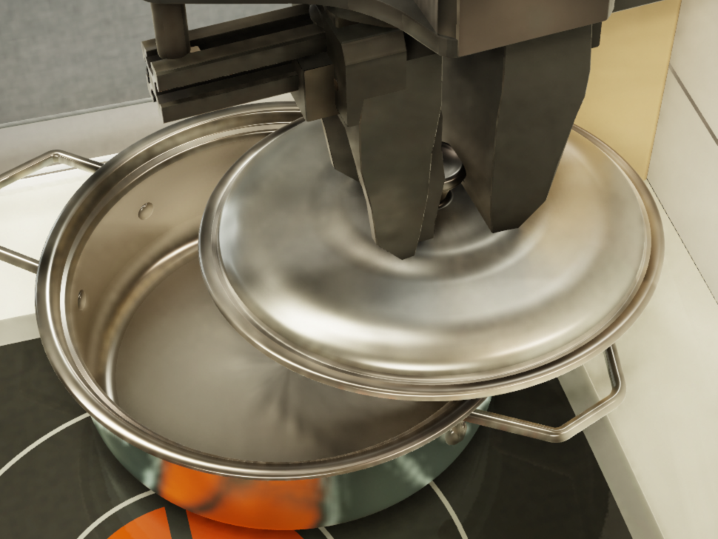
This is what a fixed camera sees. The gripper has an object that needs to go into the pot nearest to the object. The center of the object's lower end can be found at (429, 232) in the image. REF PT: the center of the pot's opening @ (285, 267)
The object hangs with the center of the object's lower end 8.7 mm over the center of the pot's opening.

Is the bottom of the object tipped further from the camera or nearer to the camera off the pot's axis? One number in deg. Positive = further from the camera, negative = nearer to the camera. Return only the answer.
-6
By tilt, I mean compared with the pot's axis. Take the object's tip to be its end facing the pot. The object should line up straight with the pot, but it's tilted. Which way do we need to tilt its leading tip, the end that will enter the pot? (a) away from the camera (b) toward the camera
a
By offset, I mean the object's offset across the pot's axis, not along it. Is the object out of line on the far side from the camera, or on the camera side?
On the far side from the camera, 1.3 mm.
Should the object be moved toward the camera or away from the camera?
toward the camera
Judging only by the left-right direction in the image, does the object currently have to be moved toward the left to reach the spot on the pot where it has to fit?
Yes
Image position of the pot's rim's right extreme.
(518, 266)
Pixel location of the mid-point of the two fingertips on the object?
(435, 204)
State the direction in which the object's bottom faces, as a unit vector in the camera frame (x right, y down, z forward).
[0.04, 0.74, 0.67]
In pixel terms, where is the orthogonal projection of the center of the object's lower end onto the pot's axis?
(283, 238)
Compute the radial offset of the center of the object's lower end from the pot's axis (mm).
28.6 mm
